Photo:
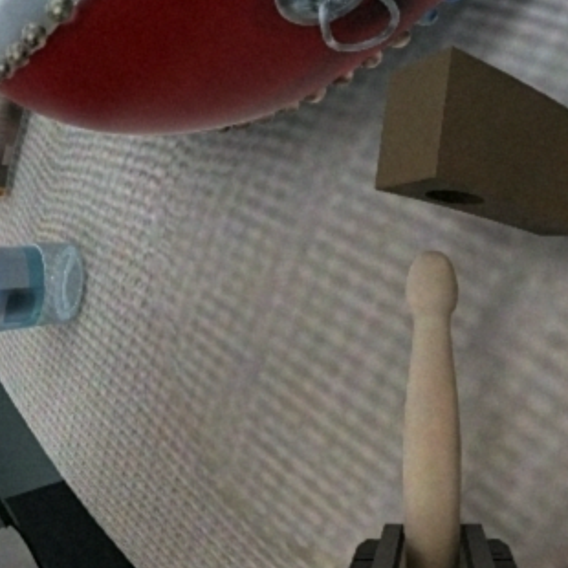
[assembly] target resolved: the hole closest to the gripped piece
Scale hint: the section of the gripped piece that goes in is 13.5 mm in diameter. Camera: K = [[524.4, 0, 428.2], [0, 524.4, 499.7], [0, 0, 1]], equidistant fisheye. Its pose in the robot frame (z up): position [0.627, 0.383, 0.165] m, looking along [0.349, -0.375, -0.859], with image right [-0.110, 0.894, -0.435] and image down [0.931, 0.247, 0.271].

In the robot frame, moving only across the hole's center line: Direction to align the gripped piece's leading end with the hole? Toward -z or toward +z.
+z

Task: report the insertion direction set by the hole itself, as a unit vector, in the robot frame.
[-1.00, 0.00, 0.00]

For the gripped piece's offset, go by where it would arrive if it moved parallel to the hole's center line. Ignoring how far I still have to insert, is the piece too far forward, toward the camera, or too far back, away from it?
It's too far back.

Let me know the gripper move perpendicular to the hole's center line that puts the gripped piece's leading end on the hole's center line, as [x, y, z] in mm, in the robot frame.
[0.0, 7.2, 5.7]

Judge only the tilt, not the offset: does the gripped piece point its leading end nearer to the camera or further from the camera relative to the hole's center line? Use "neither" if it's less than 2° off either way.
Further

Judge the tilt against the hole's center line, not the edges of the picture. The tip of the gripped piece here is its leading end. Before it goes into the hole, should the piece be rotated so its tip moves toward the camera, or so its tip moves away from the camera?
It should be rotated so its tip moves toward the camera.

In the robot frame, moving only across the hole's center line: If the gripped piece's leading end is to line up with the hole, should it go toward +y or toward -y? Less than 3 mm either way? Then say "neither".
+y

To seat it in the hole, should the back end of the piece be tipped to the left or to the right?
left

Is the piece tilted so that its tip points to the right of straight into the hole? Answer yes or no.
no

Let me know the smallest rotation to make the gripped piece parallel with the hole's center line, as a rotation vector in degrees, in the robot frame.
[0, 1, -8]

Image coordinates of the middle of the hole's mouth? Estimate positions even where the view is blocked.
(454, 197)

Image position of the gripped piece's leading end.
(432, 251)

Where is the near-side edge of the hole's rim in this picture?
(456, 190)

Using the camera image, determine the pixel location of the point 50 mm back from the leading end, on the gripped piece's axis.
(432, 440)

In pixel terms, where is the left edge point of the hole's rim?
(424, 194)

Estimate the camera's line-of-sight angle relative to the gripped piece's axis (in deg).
79°

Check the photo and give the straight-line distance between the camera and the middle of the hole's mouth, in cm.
13.3 cm

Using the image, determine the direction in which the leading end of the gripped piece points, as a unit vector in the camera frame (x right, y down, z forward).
[0.00, -0.96, -0.28]

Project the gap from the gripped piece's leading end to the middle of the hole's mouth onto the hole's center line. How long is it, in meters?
0.013 m

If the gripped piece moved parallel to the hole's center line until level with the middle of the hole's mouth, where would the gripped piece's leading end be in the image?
(437, 202)

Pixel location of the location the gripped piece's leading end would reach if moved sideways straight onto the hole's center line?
(448, 249)
